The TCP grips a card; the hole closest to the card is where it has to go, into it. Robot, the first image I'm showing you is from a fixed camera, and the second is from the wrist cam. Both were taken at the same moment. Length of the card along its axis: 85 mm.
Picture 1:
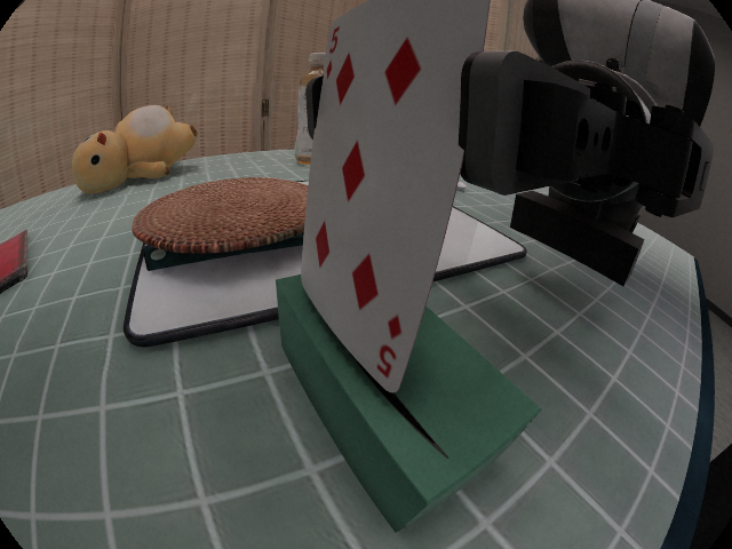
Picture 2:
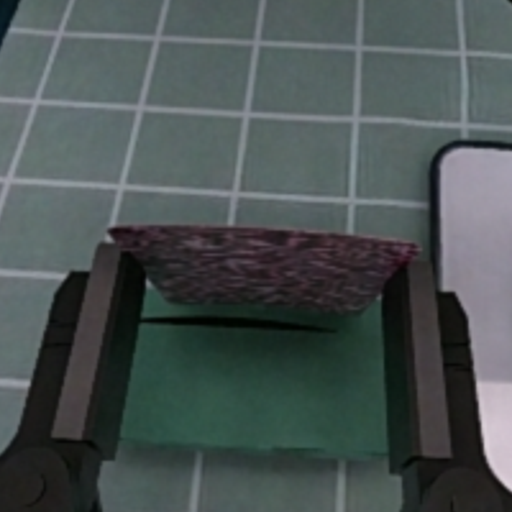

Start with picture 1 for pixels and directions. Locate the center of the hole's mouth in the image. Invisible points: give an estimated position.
(365, 364)
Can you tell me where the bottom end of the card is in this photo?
(334, 329)
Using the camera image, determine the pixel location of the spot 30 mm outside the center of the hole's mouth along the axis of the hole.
(379, 269)
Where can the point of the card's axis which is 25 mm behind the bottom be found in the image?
(345, 245)
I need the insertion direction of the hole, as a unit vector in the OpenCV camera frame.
[-0.10, 0.84, 0.53]
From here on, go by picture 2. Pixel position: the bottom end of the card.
(265, 308)
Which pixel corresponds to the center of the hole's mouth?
(226, 321)
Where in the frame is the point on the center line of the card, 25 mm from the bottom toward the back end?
(265, 293)
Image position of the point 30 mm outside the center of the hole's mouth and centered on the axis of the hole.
(214, 294)
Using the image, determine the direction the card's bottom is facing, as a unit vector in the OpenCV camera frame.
[-0.04, 0.39, 0.92]
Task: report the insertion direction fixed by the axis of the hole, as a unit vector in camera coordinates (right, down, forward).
[0.01, 0.48, 0.88]
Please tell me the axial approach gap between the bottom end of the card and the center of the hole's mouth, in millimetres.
4.8
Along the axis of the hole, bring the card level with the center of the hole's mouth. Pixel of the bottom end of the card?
(265, 312)
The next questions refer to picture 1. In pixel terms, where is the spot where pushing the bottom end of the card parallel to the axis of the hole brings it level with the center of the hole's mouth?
(333, 341)
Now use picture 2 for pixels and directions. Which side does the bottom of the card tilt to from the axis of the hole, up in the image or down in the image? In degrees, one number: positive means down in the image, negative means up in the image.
-6
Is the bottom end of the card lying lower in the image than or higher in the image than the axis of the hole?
Higher
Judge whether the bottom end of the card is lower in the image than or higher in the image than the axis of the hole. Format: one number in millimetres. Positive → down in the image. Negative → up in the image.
-2.9
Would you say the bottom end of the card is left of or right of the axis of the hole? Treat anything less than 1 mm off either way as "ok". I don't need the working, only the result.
Right
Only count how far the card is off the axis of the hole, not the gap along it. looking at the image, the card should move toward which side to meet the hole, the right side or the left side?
the left side
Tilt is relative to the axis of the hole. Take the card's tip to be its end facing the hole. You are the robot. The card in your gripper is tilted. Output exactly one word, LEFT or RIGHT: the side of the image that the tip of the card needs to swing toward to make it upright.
RIGHT
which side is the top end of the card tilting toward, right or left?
right
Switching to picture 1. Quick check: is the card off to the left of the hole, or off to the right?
It's off to the left.
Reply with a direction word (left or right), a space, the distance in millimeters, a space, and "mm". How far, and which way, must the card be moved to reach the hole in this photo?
right 9.2 mm
